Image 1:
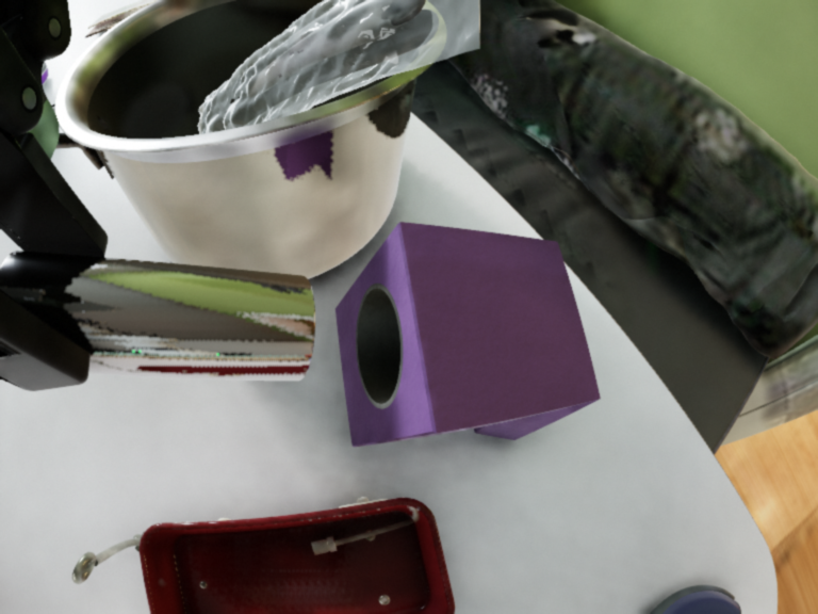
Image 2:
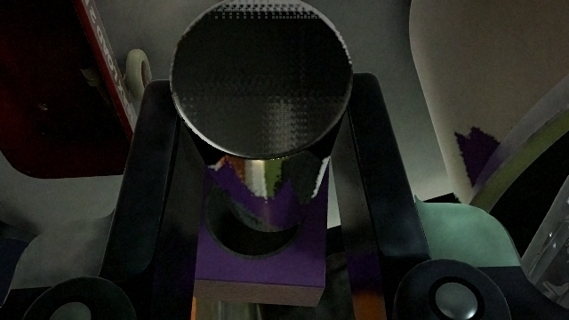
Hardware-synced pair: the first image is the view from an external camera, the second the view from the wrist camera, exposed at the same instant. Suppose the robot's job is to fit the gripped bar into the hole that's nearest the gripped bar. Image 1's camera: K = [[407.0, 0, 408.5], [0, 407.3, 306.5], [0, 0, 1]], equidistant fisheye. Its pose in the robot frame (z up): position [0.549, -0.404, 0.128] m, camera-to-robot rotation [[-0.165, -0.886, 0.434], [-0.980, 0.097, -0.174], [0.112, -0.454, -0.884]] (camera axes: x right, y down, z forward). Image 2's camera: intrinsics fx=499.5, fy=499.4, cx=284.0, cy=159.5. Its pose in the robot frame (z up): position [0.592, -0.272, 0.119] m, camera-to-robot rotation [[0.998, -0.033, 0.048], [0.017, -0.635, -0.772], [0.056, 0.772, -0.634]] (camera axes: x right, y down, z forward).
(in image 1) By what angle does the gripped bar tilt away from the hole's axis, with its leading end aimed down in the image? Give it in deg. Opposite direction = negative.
3
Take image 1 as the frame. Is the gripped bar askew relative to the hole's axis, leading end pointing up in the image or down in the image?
down
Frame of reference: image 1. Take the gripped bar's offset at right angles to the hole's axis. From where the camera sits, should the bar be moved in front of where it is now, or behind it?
in front
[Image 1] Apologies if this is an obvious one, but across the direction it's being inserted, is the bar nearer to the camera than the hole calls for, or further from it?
further
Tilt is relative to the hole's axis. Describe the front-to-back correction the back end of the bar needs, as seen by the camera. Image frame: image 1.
Leaning away from the camera
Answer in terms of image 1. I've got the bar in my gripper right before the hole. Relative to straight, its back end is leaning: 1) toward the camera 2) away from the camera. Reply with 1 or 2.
1
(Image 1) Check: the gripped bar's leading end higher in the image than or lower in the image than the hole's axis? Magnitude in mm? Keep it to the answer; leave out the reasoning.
higher, 5 mm
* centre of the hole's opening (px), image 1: [376, 346]
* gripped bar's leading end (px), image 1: [299, 328]
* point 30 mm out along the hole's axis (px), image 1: [267, 349]
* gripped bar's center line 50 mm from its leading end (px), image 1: [110, 316]
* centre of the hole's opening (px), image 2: [254, 208]
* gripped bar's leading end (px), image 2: [270, 185]
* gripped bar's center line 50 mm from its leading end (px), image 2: [266, 132]
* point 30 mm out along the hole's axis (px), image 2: [248, 178]
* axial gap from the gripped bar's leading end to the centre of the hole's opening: 21 mm
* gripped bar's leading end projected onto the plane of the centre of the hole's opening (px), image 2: [272, 206]
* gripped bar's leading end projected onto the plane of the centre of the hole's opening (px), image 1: [371, 327]
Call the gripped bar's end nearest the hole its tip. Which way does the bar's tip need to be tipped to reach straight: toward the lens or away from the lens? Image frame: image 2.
Toward the lens, by 7°.
